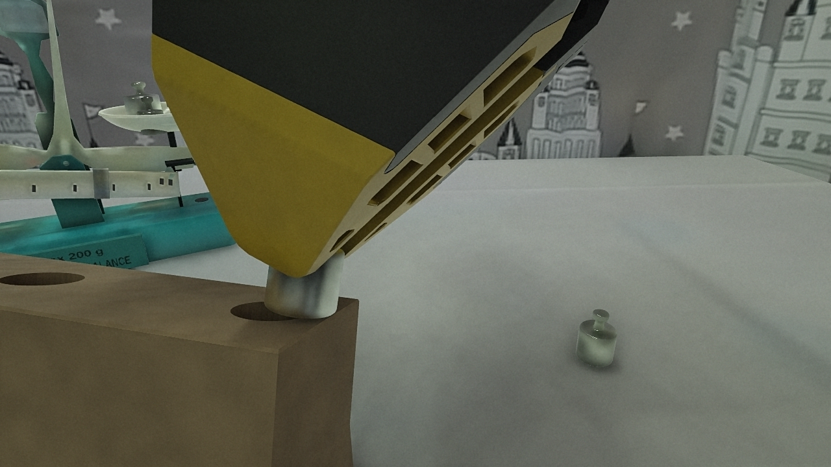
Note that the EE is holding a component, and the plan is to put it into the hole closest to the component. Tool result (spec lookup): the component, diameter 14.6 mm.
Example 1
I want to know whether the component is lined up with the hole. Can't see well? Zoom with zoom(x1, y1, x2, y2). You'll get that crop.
zoom(170, 210, 400, 440)
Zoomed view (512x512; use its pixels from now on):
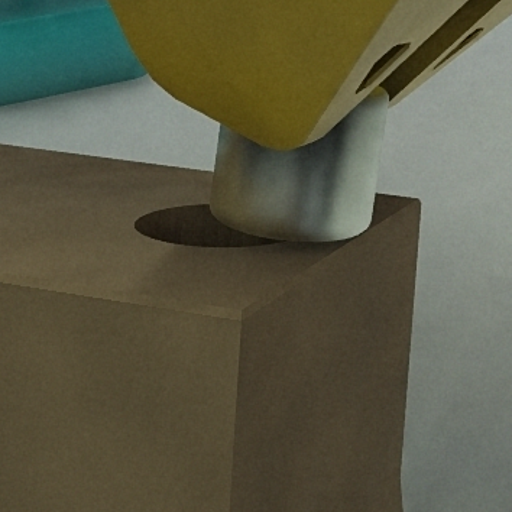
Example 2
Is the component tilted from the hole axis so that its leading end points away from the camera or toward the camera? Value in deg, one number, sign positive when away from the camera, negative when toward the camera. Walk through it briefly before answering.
If it were straight, the component would be seen about 76° from end-on
It's seen about 73° from end-on
Its rear end leans 76 - 73 = 3° toward the camera, so its leading end points away from the camera
Answer: +3
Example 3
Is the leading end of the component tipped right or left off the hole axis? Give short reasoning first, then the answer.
Leading end at [290, 218]
10 mm back along its center line: [305, 113]
If it were straight, that would be at [297, 111]
The difference has a component of 7.7 px right
At about 11.23 px/mm, that's 7.7 / 11.23 = 0.7 mm
Its rear end leans asin(0.7 / 10) = 4° that way, so its leading end points left
Answer: Left
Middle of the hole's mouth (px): [224, 224]
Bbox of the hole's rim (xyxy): [134, 204, 310, 247]
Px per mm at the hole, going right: 11.4
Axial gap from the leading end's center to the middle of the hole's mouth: 0.7 mm
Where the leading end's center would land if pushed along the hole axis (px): [290, 226]
